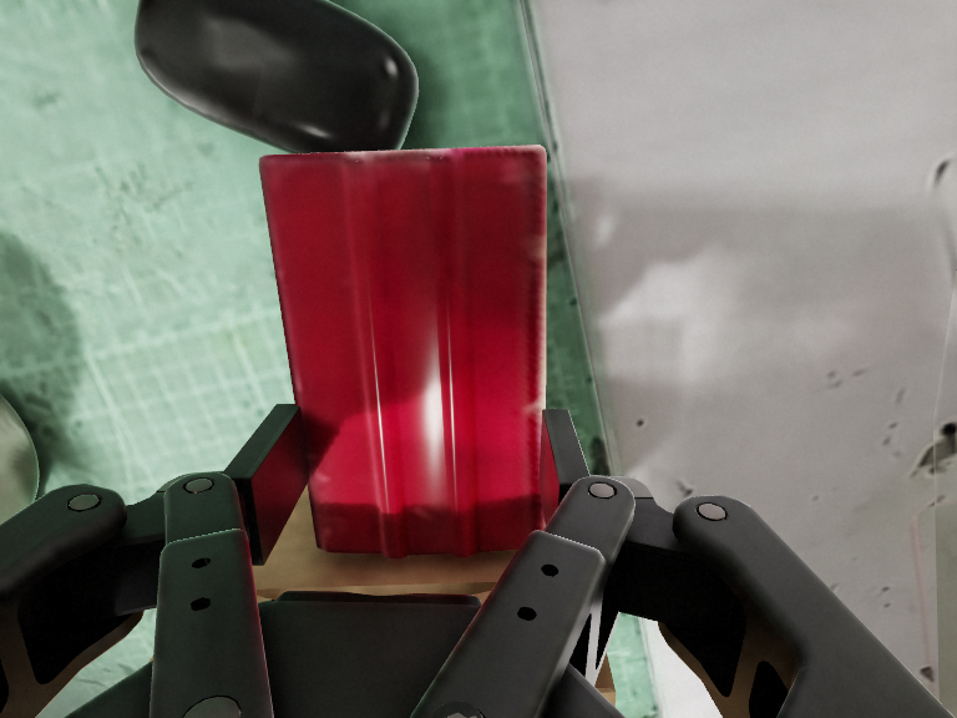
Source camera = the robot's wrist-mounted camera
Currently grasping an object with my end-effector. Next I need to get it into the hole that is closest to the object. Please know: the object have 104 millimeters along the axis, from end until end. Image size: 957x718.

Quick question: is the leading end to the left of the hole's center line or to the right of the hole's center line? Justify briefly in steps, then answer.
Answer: Leading end at (430,553), hole at (376,596)
Gap along the axis ≈ 2.0 mm
Pushed straight in, it lands at (430,560)
Its miss has a component of 58.6 px right
Scale that way ≈ 3.86 px/mm
Offset = 58.6 / 3.86 = 15.2 mm
Final answer: right
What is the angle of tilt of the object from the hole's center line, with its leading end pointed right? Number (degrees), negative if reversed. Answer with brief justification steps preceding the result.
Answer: Leading end at (430,553)
50 mm back along its center line: (417,383)
If it were straight, that would be at (414,384)
The difference has a component of 2.9 px right
At about 4.14 px/mm, that's 2.9 / 4.14 = 0.7 mm
Its rear end leans asin(0.7 / 50) = 1° that way, so its leading end points left
Final answer: -1
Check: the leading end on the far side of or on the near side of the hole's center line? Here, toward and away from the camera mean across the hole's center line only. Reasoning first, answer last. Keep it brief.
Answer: Leading end at (430,553), hole at (376,596)
Gap along the axis ≈ 2.0 mm
Pushed straight in, it lands at (430,560)
Its miss has a component of 26.8 px to the far side
Scale that way ≈ 2.55 px/mm
Offset = 26.8 / 2.55 = 10.5 mm
Final answer: far side
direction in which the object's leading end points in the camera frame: [0.04, 0.94, 0.35]
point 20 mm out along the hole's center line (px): (367,530)
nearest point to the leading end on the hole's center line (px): (375,589)
